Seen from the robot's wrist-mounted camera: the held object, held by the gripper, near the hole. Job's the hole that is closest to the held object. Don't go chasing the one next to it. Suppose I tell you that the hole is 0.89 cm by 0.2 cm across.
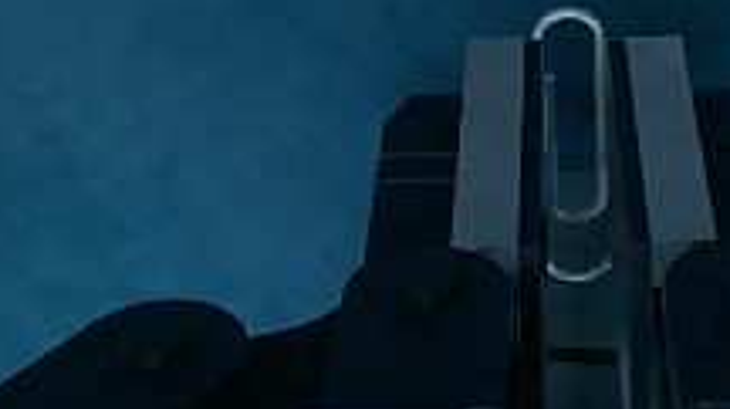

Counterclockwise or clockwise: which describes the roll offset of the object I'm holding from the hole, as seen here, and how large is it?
Counterclockwise, 8°.
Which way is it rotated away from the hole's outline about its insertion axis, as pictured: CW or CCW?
CCW
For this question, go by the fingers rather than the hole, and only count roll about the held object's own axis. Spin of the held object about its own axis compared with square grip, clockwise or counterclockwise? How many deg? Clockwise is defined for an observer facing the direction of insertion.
2 degrees counterclockwise
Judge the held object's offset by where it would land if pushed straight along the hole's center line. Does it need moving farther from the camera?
No.
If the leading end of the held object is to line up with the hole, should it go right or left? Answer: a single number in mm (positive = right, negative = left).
0.3
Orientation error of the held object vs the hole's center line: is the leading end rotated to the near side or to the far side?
Near side
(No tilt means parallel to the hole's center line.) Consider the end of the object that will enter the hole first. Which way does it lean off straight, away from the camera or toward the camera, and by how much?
Toward the camera, 12°
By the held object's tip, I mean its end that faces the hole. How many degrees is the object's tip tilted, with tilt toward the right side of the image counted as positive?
2°
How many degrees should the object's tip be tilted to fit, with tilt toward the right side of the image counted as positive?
-2°
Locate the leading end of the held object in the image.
(578, 280)
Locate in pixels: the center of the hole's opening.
(579, 355)
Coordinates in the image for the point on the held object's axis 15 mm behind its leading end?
(575, 142)
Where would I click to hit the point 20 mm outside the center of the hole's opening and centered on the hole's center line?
(583, 193)
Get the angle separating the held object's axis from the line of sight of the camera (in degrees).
59
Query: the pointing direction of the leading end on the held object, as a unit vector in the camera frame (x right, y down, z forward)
[-0.03, 0.89, 0.46]
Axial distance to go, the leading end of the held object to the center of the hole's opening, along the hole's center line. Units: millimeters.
2.1 mm
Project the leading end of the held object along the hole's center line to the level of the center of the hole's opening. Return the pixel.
(577, 296)
